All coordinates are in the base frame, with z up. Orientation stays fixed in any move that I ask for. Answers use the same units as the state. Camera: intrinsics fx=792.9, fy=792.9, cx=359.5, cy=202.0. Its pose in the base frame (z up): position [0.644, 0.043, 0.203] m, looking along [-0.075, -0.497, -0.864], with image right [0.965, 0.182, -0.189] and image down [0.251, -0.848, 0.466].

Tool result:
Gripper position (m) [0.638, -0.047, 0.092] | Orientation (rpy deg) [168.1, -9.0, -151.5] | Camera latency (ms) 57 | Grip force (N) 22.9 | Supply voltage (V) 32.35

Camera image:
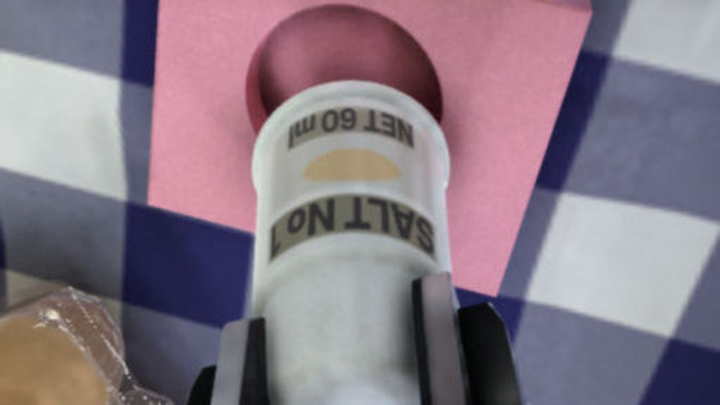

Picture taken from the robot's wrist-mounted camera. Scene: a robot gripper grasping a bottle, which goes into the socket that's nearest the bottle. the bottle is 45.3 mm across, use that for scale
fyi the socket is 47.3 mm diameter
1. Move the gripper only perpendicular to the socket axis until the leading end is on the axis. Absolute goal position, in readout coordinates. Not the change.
[0.632, -0.036, 0.092]
